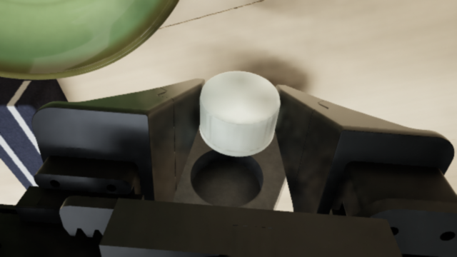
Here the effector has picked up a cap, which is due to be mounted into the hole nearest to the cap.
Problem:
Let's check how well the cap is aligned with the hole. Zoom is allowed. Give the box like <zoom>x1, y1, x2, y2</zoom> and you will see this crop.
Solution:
<zoom>130, 57, 330, 257</zoom>
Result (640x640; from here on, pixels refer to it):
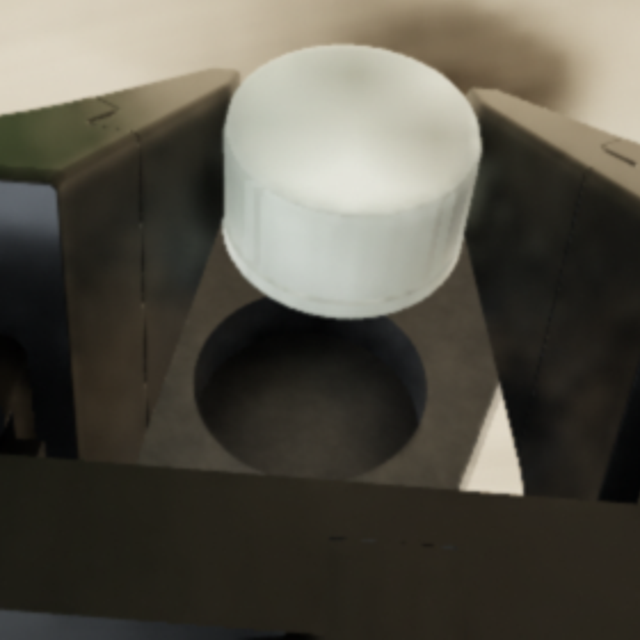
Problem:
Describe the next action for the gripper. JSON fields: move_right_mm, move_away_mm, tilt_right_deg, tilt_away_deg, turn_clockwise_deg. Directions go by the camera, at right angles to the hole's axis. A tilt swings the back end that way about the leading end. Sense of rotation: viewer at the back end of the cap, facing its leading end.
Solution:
{"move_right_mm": -2.5, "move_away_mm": -1.9, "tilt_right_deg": 0, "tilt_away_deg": 1, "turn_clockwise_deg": 0}
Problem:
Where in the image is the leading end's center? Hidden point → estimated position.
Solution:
(342, 226)
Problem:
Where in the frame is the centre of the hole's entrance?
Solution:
(310, 380)
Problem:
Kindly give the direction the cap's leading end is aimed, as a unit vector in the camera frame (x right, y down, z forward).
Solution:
[-0.06, 0.68, 0.74]
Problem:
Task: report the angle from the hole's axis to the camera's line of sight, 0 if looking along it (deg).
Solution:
36.0
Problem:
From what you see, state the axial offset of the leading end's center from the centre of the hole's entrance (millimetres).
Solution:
33.1
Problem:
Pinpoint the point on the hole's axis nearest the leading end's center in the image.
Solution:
(323, 235)
